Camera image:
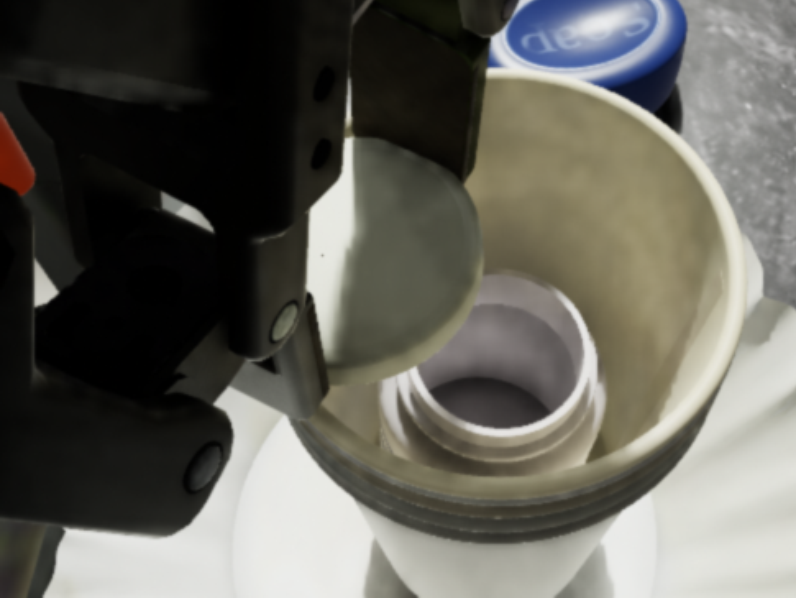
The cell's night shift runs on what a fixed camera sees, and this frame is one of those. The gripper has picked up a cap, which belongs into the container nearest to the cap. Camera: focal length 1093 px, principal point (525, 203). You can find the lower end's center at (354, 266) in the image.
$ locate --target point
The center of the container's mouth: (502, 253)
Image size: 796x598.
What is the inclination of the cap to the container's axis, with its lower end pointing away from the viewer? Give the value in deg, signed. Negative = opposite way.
0
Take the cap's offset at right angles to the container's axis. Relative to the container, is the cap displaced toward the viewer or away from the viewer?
Toward the viewer
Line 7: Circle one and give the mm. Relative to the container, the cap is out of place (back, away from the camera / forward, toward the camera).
Forward, toward the camera, 2.4 mm
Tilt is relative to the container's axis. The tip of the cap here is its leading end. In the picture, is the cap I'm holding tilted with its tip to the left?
No
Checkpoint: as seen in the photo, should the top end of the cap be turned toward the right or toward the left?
right
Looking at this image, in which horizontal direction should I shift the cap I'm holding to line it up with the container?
To the right.
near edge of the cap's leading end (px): (356, 386)
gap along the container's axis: 3.2 mm
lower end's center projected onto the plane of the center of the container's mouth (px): (355, 276)
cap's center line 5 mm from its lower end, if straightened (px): (351, 251)
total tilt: 3 degrees
